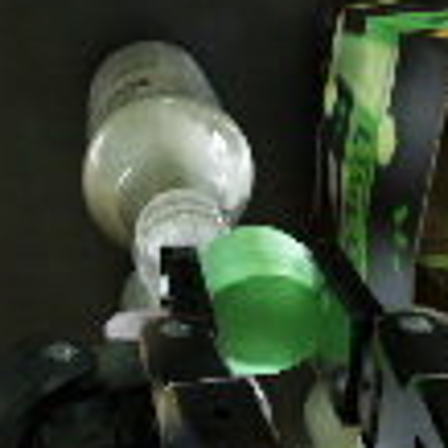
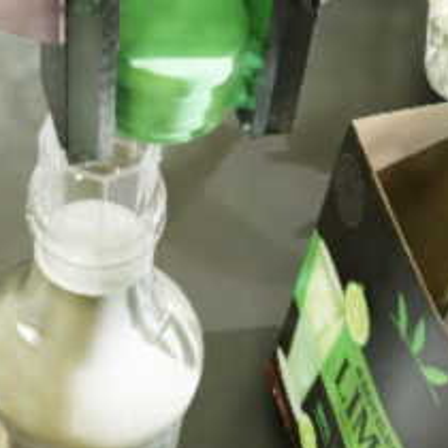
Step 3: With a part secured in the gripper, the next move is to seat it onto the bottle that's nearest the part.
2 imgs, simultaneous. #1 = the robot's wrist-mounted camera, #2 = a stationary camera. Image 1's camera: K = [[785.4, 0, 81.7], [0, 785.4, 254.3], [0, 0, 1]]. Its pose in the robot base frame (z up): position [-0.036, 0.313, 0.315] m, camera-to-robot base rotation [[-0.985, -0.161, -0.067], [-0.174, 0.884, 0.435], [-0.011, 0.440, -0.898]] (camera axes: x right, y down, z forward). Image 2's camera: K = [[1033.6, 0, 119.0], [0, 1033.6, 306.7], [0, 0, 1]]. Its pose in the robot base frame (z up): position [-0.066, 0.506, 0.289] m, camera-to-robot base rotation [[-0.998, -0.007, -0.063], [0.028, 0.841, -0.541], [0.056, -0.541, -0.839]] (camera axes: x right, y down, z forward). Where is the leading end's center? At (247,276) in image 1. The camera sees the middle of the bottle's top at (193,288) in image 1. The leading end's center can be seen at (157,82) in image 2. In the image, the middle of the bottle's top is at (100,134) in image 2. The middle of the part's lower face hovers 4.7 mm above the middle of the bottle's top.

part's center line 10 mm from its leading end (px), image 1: (255,304)
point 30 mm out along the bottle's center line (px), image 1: (212,365)
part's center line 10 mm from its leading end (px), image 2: (164,41)
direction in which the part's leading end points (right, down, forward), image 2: [-0.08, 0.44, 0.90]
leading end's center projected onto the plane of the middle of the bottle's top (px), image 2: (155,103)
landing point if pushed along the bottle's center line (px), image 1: (243,266)
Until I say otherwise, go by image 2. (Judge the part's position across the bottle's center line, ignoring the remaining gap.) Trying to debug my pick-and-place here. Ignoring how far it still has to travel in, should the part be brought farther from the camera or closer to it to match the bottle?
Closer
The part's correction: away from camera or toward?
Toward the camera.
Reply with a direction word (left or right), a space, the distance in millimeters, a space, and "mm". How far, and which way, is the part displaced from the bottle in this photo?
right 8.5 mm
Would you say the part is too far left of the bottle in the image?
No
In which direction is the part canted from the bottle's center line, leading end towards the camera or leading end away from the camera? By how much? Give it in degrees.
7° away
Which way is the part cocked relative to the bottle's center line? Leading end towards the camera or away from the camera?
away
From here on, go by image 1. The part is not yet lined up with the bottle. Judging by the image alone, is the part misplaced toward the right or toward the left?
Toward the right
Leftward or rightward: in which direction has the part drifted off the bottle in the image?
Rightward
